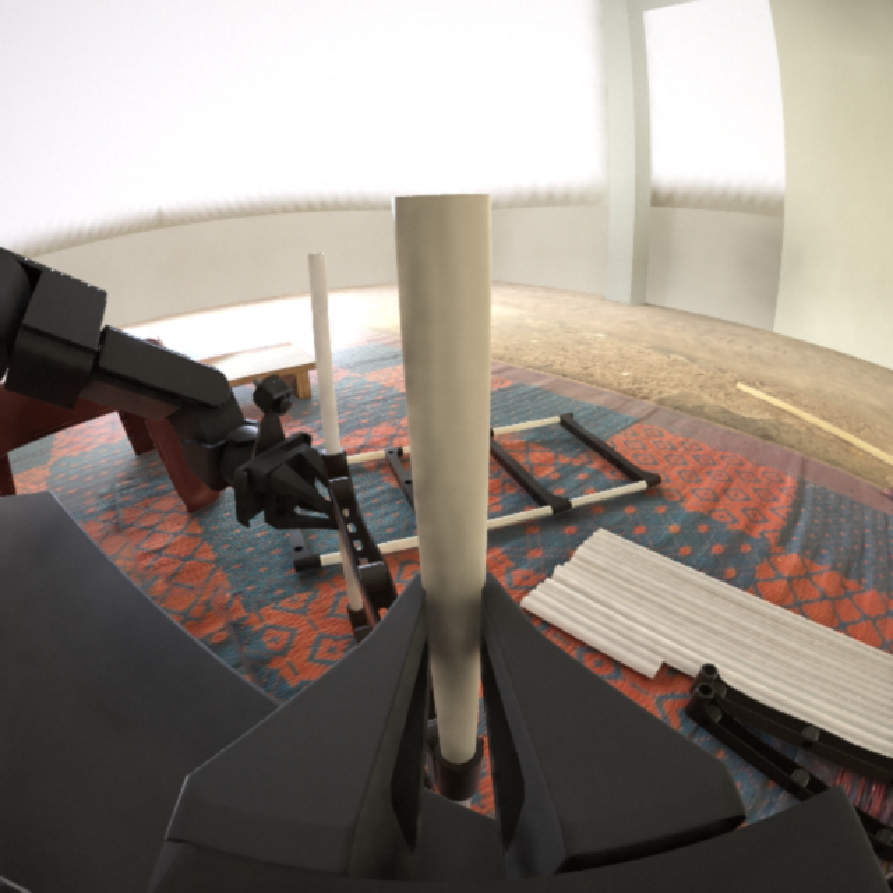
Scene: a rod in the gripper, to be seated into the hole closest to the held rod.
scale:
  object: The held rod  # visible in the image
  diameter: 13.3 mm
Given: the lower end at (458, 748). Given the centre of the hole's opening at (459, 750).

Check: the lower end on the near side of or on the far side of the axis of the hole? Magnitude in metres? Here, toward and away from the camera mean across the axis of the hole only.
Far side, 0.0001 m
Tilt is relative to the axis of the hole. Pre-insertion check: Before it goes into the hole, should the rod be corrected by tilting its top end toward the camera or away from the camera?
Its top end should be tilted 7° away from the camera.
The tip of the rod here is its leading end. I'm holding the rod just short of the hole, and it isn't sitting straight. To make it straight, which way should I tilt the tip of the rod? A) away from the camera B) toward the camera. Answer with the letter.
B
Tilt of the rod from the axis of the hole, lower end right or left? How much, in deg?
Right, 1 degree
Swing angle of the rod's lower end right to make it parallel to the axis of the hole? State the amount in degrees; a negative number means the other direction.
-1
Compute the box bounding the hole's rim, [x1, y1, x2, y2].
[441, 736, 476, 765]
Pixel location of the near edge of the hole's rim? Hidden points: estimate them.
(458, 765)
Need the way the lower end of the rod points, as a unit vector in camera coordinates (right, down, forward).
[0.03, 0.85, 0.53]
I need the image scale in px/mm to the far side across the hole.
2.1
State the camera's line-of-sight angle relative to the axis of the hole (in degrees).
27 degrees
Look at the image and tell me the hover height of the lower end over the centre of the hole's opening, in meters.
0.0017 m
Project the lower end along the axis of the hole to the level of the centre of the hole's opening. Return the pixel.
(458, 750)
